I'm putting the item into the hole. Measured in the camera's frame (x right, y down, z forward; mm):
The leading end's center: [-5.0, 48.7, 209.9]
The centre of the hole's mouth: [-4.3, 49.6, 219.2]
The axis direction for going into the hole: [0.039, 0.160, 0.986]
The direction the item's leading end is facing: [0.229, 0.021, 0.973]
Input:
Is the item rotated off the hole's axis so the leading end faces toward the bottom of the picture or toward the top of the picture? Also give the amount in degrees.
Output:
8° up
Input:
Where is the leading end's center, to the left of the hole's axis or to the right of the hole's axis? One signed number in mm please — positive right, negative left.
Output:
-0.3
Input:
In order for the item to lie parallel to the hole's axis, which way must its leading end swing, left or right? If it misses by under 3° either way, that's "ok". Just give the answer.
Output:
left
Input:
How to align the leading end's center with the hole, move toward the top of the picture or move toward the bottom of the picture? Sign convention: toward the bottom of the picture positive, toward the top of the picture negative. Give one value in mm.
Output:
-0.6
